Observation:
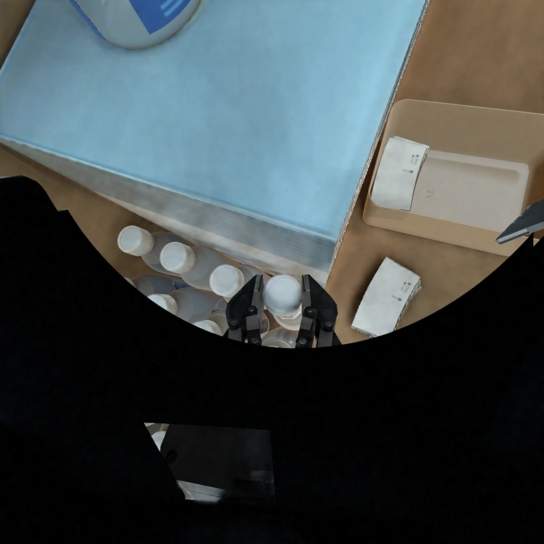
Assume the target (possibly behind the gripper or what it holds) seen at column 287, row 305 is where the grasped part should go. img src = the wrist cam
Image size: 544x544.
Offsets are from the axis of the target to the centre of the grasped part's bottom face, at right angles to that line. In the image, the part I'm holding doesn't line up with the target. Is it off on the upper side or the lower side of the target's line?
upper
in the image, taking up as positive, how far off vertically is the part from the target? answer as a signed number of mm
+6.1 mm
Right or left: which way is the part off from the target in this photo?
It's off to the left.
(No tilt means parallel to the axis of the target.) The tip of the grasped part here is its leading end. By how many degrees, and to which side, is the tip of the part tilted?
7° to the left
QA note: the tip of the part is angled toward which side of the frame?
Left
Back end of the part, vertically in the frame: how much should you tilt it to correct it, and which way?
9°, down
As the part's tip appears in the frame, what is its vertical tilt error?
Tip tilted down
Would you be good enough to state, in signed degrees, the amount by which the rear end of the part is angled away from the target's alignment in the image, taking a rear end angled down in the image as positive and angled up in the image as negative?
-9°
